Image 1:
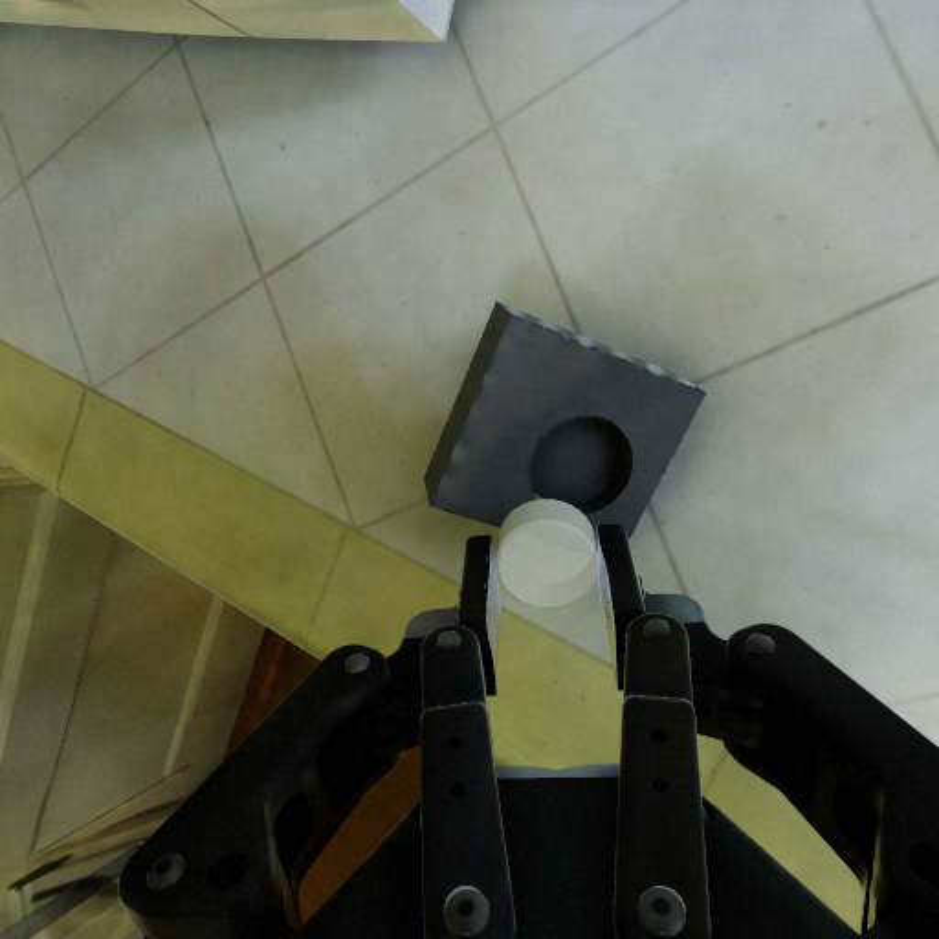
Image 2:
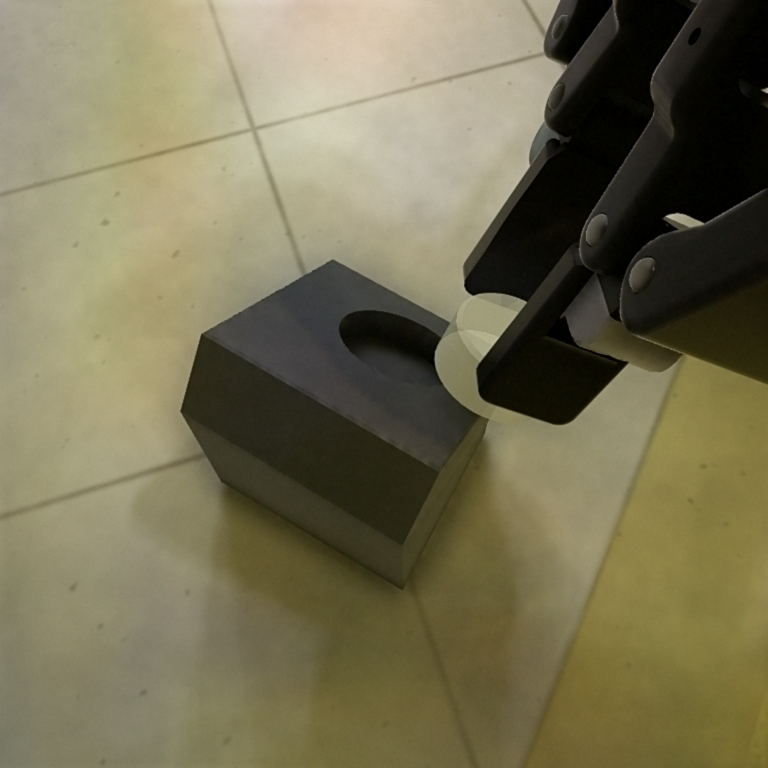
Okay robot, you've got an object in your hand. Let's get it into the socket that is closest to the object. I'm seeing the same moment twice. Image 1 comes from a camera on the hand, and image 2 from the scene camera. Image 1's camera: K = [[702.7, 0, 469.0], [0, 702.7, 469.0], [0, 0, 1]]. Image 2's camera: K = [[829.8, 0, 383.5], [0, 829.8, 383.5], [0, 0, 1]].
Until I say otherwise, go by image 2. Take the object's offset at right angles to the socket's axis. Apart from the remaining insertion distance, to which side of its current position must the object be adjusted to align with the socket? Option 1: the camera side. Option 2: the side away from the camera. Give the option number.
2
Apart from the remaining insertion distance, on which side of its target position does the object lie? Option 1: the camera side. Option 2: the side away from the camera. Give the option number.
1
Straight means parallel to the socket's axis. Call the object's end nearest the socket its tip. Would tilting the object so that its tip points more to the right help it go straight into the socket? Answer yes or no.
yes
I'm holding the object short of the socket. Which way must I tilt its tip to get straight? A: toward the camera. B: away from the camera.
A
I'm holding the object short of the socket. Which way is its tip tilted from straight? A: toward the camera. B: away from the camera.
B
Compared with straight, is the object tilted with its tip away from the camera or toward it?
It's tilted with its tip away from the camera.
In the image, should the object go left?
Yes
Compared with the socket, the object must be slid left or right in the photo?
Left
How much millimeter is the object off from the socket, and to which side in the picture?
21.5 mm to the right
